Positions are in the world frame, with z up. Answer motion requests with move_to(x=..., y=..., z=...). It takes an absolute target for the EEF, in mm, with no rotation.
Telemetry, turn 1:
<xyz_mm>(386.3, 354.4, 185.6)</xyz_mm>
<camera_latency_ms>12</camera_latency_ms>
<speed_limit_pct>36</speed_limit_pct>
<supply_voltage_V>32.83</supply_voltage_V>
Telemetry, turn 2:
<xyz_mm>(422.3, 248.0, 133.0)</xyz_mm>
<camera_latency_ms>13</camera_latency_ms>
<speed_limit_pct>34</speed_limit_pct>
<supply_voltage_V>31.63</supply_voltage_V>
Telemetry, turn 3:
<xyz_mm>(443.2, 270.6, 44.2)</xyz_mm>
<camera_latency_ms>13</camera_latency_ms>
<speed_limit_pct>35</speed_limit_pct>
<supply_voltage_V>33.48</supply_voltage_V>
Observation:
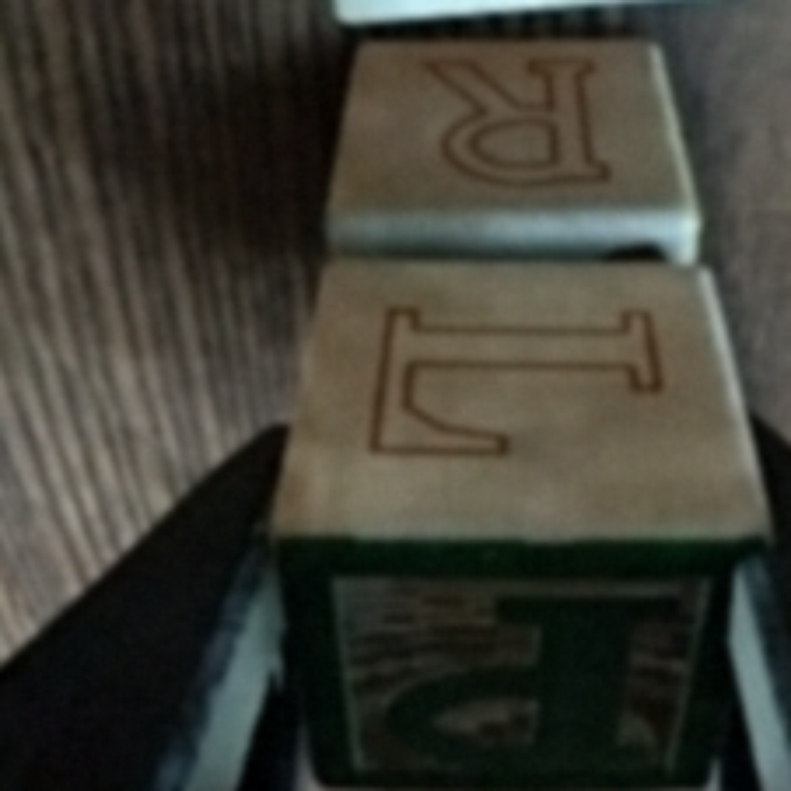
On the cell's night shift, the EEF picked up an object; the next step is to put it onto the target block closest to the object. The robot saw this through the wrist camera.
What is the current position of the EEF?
(443.2, 270.6, 44.2)
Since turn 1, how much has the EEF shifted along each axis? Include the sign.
(56.9, -83.8, -141.4)
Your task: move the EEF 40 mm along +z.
move_to(x=443.2, y=270.6, z=84.2)
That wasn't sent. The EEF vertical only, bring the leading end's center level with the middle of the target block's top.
move_to(x=443.2, y=270.6, z=41.0)
